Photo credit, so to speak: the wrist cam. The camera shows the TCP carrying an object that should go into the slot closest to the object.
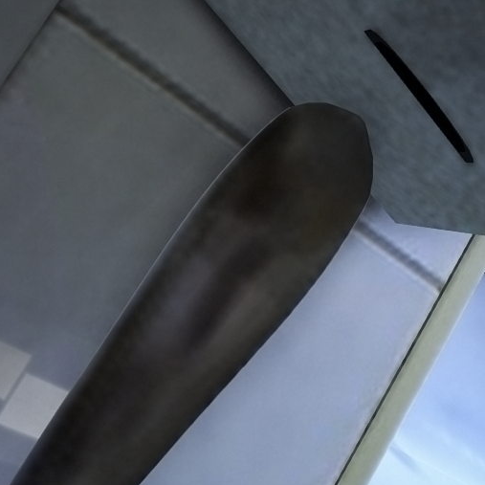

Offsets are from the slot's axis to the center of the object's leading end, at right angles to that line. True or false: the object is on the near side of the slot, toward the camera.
False
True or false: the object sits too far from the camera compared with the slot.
True
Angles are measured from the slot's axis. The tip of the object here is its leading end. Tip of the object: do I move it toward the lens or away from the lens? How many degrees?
Toward the lens, 7°
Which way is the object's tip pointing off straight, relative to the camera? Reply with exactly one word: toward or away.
away
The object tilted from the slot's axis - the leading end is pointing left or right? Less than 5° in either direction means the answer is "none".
none
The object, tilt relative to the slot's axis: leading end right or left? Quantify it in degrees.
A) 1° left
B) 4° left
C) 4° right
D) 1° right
B
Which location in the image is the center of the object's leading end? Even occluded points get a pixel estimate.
[358, 118]
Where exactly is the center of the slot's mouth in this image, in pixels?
[424, 98]
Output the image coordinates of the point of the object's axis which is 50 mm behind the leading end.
[144, 389]
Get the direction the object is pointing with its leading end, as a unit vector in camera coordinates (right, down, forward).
[0.59, -0.73, 0.34]
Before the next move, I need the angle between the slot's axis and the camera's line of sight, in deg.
61°
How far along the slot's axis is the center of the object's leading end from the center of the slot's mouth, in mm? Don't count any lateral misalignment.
7.2 mm
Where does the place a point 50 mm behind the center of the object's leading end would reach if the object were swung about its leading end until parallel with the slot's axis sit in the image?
[127, 372]
